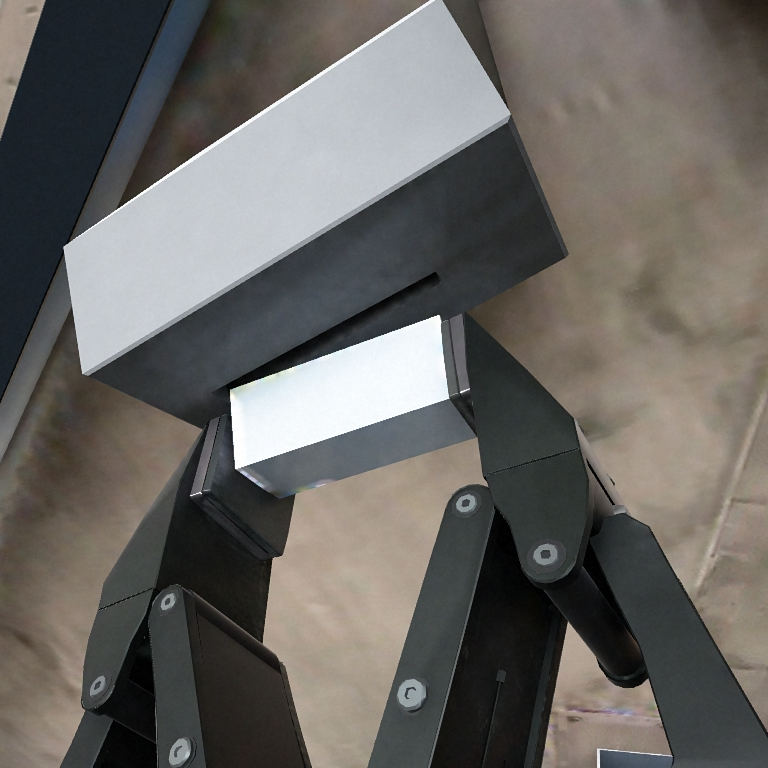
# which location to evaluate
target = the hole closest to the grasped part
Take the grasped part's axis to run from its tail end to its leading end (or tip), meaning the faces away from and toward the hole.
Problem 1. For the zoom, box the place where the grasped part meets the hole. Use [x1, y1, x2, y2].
[90, 110, 500, 520]
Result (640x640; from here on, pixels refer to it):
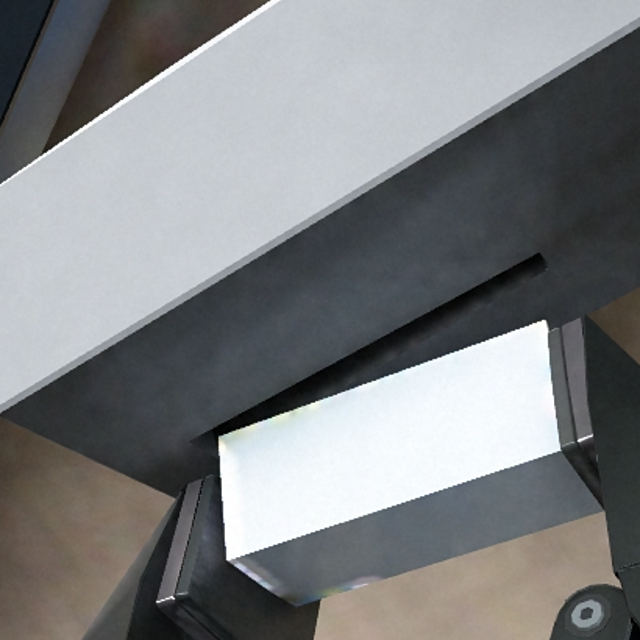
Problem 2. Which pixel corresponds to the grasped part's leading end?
(375, 381)
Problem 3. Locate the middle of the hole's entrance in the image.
(365, 356)
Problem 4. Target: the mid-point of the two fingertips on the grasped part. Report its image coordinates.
(423, 455)
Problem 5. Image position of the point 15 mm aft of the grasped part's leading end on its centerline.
(385, 483)
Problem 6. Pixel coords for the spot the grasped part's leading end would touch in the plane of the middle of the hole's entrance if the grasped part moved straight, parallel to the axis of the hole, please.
(364, 350)
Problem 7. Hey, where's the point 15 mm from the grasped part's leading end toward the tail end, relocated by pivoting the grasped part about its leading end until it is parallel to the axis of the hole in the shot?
(409, 479)
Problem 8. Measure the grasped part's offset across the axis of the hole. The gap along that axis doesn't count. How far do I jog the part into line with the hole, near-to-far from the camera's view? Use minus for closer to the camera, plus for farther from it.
+2 mm
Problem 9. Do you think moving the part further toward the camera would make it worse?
Yes
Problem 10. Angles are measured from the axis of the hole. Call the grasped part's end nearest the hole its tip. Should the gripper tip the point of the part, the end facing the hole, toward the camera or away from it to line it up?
Toward the camera
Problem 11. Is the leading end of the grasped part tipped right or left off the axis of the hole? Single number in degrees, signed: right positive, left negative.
11
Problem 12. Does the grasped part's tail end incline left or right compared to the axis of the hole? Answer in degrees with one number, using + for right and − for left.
-11
